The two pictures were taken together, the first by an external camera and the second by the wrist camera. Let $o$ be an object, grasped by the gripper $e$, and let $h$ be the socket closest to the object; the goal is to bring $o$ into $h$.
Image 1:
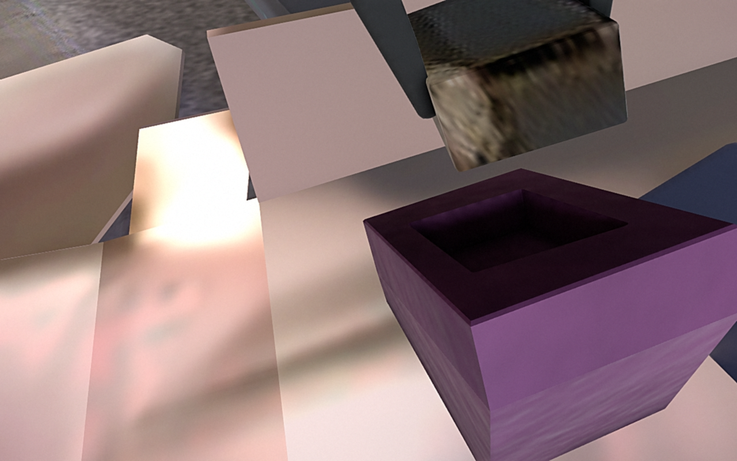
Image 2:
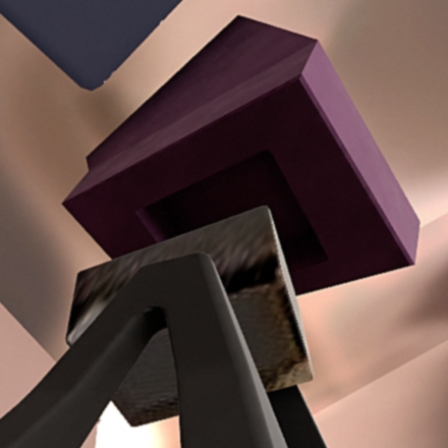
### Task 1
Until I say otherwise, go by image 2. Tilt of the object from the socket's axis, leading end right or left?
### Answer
Left

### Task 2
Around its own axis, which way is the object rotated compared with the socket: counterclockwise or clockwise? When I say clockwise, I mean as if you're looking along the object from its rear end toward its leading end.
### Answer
Clockwise

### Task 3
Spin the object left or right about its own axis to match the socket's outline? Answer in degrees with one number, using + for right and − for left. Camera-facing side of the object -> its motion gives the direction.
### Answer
-14

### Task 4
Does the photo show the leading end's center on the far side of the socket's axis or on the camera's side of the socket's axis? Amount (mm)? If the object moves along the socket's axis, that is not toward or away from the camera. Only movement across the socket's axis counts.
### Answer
Camera's side, 6.0 mm

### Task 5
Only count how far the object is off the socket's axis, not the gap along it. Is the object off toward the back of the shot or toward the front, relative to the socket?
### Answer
Toward the front

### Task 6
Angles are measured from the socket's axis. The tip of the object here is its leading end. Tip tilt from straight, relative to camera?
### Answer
9° away from the camera.

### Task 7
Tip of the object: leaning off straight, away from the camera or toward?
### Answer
Away

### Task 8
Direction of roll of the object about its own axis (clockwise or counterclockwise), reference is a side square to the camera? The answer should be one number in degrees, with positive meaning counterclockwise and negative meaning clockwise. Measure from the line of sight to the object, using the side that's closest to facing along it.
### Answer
24

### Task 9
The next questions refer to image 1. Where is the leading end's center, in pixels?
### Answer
[507, 105]

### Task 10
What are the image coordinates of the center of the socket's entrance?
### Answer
[502, 223]

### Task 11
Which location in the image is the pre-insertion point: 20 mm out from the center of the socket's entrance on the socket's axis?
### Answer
[486, 143]

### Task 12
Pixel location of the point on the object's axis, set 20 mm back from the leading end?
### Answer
[489, 17]

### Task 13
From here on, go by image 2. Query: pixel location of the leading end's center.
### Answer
[193, 290]

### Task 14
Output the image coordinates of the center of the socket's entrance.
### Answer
[228, 234]

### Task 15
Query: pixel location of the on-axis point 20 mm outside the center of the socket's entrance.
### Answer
[203, 286]

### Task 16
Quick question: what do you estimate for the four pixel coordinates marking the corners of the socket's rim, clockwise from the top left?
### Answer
[128, 213], [266, 148], [339, 257], [200, 298]

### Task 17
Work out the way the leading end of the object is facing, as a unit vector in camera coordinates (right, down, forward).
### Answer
[-0.02, -0.67, 0.74]

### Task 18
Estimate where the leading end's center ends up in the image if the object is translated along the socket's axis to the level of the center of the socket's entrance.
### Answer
[230, 215]

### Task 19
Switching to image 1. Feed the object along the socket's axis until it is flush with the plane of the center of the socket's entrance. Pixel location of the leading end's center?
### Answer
[528, 221]

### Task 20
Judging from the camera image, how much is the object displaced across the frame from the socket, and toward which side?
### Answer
6.1 mm toward the right

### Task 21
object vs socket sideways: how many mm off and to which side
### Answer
6.1 mm, right

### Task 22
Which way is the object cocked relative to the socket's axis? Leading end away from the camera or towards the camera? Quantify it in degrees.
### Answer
Away, 20 degrees
